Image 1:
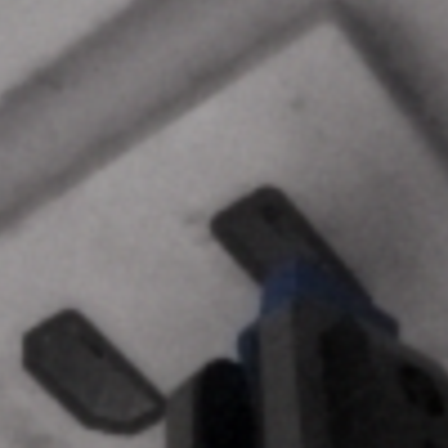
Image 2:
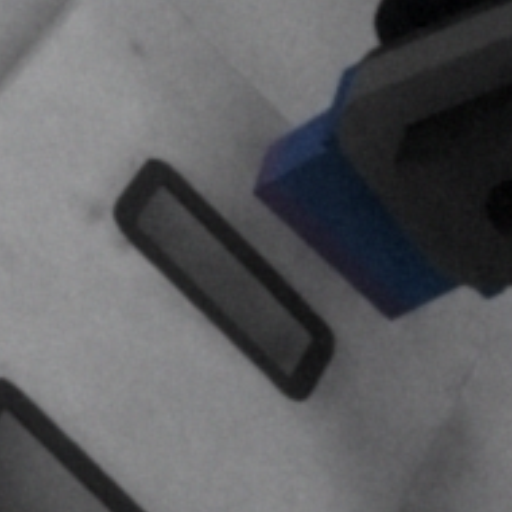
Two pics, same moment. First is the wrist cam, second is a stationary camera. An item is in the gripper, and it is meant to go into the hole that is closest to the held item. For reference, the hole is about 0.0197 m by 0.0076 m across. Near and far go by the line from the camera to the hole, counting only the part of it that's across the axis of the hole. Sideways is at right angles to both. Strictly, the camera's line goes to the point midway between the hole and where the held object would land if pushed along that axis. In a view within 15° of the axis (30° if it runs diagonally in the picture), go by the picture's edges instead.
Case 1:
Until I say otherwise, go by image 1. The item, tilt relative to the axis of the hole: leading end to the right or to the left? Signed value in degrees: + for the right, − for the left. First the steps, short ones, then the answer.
Leading end at (333,300)
10 mm back along its center line: (329,355)
If it were straight, that would be at (328,348)
The difference has a component of 2.6 px to the right
At about 8.16 px/mm, that's 2.6 / 8.16 = 0.3 mm
Its tail end leans asin(0.3 / 10) = 2° that way, so its leading end points to the left
Final answer: -2
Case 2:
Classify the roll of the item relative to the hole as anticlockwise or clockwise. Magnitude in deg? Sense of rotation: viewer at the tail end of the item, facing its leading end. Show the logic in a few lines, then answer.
Across its leading end, its midline runs from (280,263) to (383,335)
Matched to the hole, that would run from (290,256) to (372,341)
So it's rolled about 12° anticlockwise
Final answer: 12° anticlockwise
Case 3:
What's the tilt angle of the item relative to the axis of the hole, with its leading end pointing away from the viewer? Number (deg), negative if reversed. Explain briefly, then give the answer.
Leading end at (333,300)
10 mm back along its center line: (329,355)
If it were straight, that would be at (328,348)
The difference has a component of 7.6 px away from the viewer
At about 6.38 px/mm, that's 7.6 / 6.38 = 1.2 mm
Its tail end leans asin(1.2 / 10) = 7° that way, so its leading end points toward the viewer
Final answer: -7
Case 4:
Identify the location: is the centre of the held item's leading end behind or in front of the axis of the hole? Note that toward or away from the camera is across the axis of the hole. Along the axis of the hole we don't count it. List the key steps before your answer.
Image 1: leading end at (333,300), hole at (292,265)
Image 2: leading end at (329,234), hole at (227,278)
Let g be the gap along the axis, d the offset away from image 1's camera, and s the offset to the right in image 1
s ≈ 6.0 mm
In image 1 it looks 3.7 mm out along the axis: 0.57 g + 0.82 d - 0.03 s = 3.7
In image 2 it looks 9.5 mm out along the axis: 0.81 g - 0.3 d + 0.51 s = 9.5
Solving: g = 7.7 mm, d = -0.6 mm
Final answer: in front
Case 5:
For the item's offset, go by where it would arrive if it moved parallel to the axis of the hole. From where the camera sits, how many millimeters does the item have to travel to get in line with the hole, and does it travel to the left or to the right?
6.0 mm, to the left
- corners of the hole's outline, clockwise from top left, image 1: (224,227), (270,199), (357,301), (312,326)
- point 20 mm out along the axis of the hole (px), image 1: (277,358)
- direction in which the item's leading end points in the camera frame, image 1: [0.06, -0.66, 0.75]
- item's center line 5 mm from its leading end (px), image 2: (370,211)
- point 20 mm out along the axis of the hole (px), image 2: (378,161)
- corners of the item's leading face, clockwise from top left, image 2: (268,144), (404,272), (390,323), (251,193)
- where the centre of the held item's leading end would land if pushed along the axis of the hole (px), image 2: (272,277)
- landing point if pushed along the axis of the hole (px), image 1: (336,266)
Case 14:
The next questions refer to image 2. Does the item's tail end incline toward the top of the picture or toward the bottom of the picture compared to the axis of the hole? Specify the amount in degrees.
7° down
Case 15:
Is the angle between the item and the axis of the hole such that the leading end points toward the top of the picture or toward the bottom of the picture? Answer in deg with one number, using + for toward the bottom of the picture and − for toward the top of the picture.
-7
